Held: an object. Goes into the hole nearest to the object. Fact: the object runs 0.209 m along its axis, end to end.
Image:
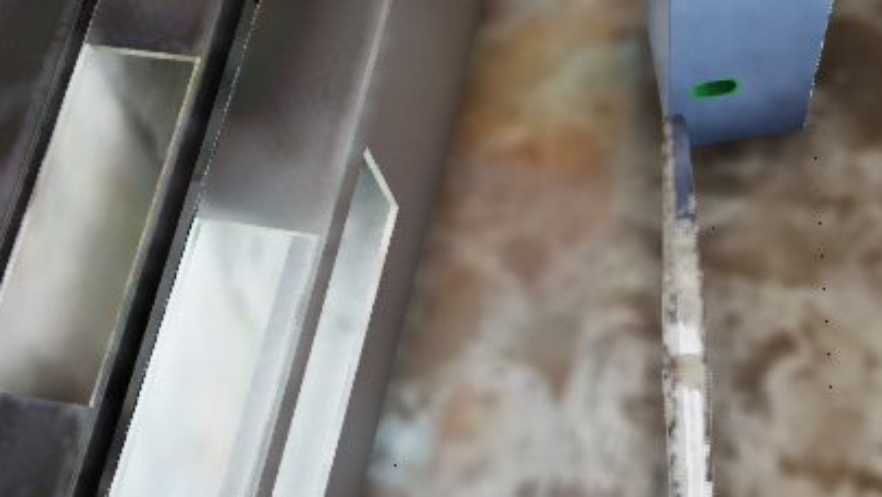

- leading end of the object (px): (675, 115)
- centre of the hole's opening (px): (715, 88)
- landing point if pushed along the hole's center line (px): (672, 102)
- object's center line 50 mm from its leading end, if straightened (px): (726, 412)
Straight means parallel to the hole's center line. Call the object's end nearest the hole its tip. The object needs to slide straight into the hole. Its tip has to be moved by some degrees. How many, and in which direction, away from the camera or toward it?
6 degrees, toward the camera.
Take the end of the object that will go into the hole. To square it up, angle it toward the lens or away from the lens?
Toward the lens
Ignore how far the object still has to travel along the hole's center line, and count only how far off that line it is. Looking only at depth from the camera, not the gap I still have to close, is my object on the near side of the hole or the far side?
It's on the far side.
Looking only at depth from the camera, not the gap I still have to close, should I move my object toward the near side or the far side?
Toward the near side.
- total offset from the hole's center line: 7.1 mm
